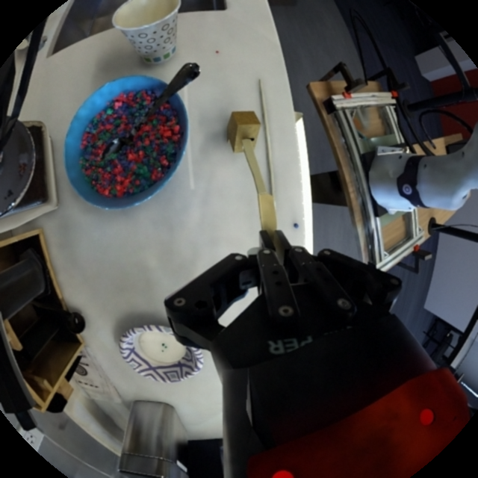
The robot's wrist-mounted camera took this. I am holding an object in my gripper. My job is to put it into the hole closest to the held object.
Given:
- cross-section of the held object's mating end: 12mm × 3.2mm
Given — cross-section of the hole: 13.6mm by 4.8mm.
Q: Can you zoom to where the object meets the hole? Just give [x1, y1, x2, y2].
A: [190, 90, 290, 190]
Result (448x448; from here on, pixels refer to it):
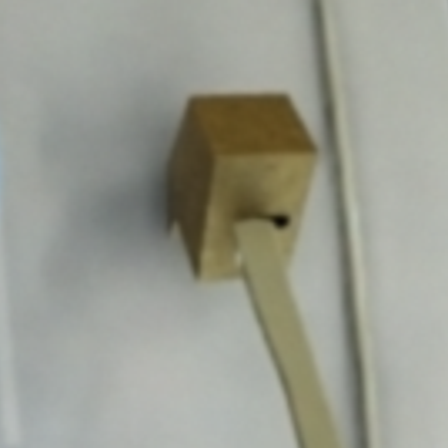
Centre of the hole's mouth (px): (264, 222)
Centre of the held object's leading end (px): (250, 220)
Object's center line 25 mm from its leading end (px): (265, 283)
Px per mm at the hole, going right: 3.7
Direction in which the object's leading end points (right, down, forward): [-0.13, -0.92, 0.37]
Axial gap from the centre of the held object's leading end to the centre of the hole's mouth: 2.1 mm
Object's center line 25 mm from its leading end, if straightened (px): (275, 285)
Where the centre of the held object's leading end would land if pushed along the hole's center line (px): (248, 215)
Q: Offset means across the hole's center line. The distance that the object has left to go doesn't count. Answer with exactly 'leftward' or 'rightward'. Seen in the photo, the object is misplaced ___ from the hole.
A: leftward
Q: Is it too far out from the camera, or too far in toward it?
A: Too far in toward the camera, 4.8 mm.
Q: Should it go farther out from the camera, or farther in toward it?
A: Farther out from the camera, 4.8 mm.
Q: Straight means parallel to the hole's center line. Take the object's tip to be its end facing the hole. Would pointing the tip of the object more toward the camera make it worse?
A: No
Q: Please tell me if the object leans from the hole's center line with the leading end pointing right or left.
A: Right
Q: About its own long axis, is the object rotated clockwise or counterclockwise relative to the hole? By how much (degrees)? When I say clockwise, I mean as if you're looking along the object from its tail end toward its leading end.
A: 6 degrees counterclockwise
